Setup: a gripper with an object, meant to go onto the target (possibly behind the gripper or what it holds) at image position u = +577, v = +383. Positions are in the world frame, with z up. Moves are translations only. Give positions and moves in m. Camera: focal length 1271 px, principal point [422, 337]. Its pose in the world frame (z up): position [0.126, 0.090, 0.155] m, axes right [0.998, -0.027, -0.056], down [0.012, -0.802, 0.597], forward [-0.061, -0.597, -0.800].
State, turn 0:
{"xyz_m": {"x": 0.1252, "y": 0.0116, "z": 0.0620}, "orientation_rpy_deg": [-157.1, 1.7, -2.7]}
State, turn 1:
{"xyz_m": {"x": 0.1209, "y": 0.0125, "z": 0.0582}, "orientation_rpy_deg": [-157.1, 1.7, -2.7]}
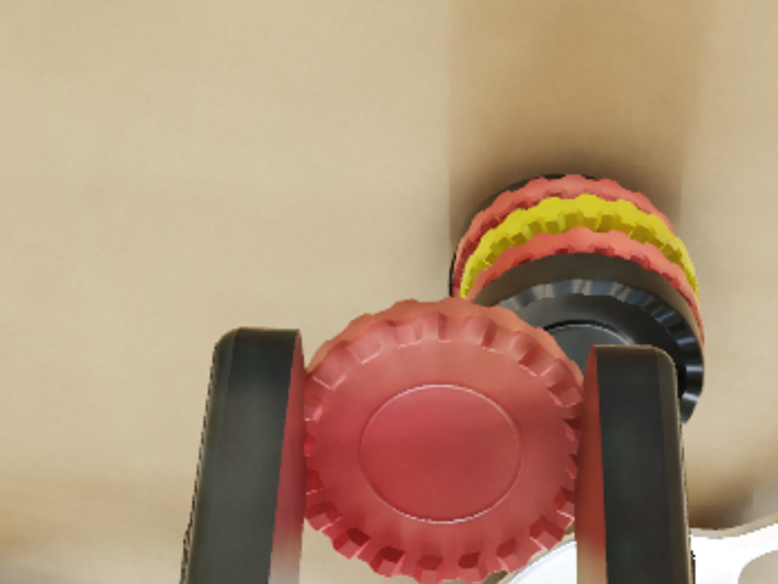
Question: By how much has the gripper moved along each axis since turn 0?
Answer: {"x": -0.0043, "y": 0.0009, "z": -0.0038}

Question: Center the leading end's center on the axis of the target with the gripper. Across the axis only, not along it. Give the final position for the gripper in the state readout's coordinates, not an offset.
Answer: {"x": 0.1366, "y": -0.0015, "z": 0.0582}

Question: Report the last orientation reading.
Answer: [-157.1, 1.7, -2.7]

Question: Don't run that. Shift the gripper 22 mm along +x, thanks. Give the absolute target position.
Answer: {"x": 0.1429, "y": 0.0125, "z": 0.0582}
